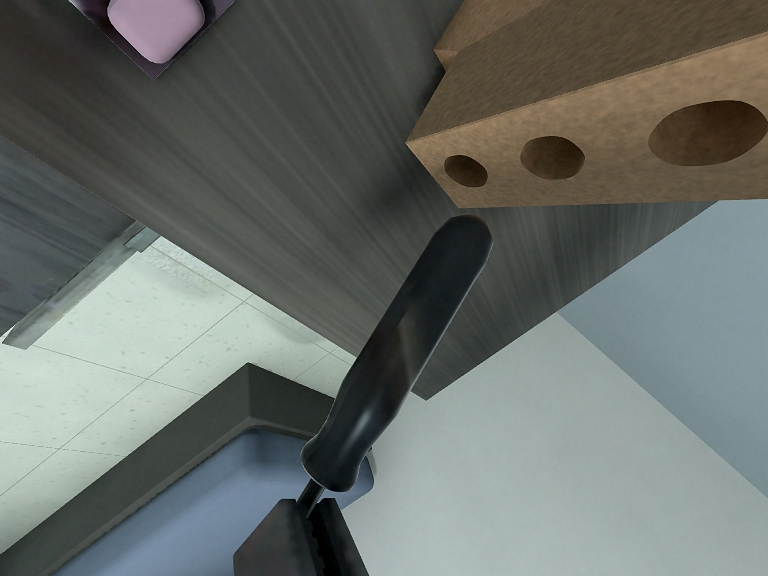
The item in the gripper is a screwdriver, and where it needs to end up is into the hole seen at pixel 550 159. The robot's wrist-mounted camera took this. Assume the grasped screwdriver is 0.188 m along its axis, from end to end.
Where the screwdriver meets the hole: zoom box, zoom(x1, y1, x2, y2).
zoom(250, 10, 700, 460)
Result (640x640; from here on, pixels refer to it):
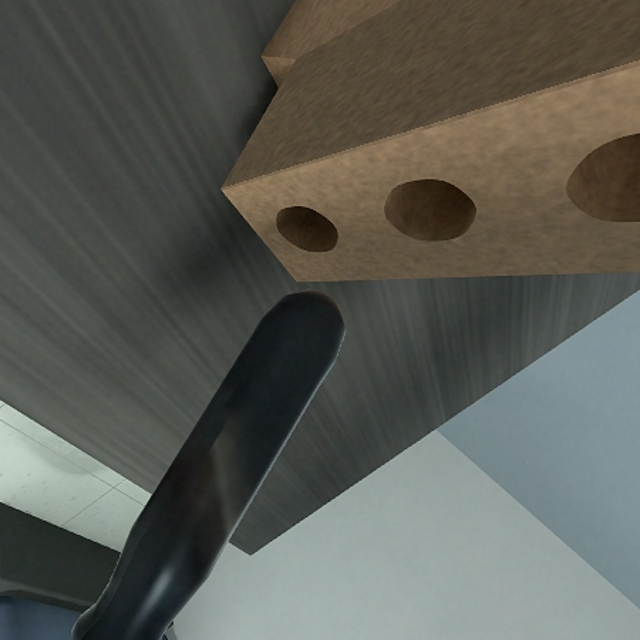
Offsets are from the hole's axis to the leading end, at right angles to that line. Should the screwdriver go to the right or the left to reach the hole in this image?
The right
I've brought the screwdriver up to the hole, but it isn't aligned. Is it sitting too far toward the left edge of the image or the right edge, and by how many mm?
The left edge, 12.4 mm
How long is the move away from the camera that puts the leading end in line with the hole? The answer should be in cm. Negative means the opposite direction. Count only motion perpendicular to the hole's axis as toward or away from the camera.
0.28
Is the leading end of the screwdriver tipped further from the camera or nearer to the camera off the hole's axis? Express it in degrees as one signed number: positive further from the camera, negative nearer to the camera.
-1
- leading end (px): (322, 299)
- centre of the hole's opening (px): (427, 212)
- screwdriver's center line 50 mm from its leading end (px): (205, 491)
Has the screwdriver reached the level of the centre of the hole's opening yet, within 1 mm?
no
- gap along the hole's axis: 3.16 cm
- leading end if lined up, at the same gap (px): (372, 325)
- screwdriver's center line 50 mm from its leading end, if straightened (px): (219, 500)
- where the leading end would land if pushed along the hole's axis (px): (379, 187)
